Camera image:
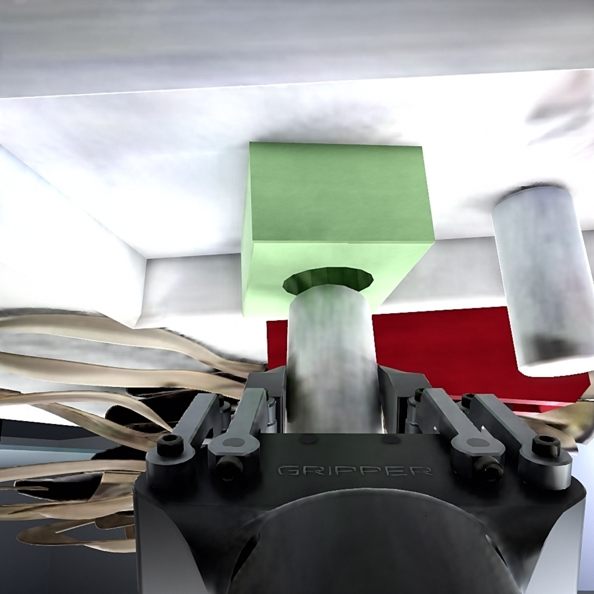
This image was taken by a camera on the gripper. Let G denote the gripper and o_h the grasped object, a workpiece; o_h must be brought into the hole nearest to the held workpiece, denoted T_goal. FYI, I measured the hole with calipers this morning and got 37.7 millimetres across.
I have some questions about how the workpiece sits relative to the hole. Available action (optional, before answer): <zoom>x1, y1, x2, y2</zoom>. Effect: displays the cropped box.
<zoom>200, 230, 510, 540</zoom>
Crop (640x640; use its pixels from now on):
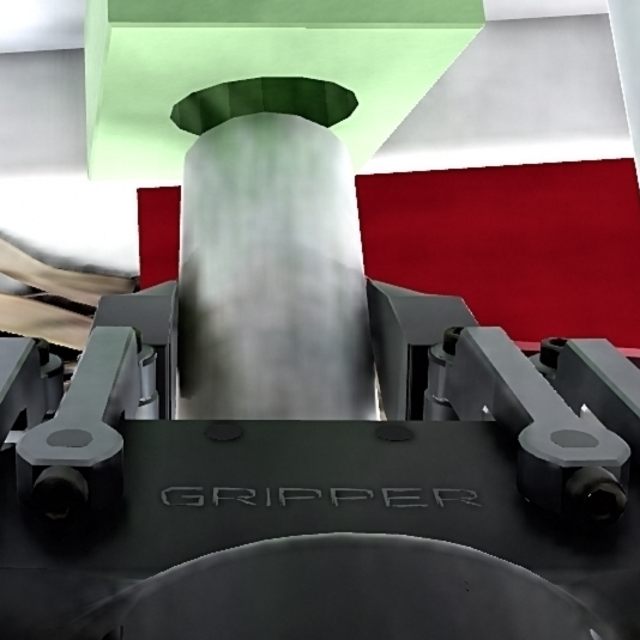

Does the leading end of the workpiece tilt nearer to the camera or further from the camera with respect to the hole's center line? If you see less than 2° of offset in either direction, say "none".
further

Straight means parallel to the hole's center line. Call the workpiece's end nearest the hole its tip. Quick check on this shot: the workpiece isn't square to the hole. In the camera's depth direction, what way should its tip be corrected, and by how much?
Toward the camera, 24.9°

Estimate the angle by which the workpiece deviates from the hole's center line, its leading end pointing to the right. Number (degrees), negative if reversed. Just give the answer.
1.4

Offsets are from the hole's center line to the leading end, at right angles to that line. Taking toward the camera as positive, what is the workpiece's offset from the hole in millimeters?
-13.0 mm

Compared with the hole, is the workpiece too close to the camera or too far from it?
Too far

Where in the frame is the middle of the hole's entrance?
(264,111)

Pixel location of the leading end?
(266,164)

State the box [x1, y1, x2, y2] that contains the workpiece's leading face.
[185, 107, 348, 216]

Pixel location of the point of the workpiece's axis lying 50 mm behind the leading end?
(275,368)

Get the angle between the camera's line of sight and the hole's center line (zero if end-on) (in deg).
70.5°

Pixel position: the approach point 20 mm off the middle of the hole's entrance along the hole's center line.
(271,206)

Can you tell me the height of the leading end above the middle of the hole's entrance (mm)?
7.4 mm

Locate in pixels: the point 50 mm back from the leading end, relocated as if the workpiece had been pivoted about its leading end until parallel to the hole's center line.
(284,405)

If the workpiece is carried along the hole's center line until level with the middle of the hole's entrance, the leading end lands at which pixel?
(264,131)
